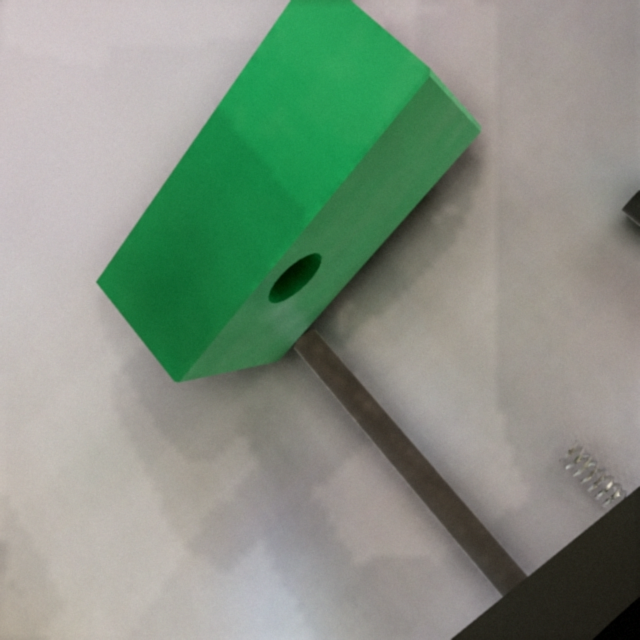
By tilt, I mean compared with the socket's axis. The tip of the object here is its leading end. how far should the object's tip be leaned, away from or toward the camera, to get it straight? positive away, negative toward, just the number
-4.0°

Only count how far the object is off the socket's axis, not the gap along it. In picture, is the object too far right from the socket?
No

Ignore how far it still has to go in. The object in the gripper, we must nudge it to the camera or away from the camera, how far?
To the camera, 6.7 mm.

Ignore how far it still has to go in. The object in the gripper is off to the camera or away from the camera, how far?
Away from the camera, 6.7 mm.

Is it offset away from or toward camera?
Away
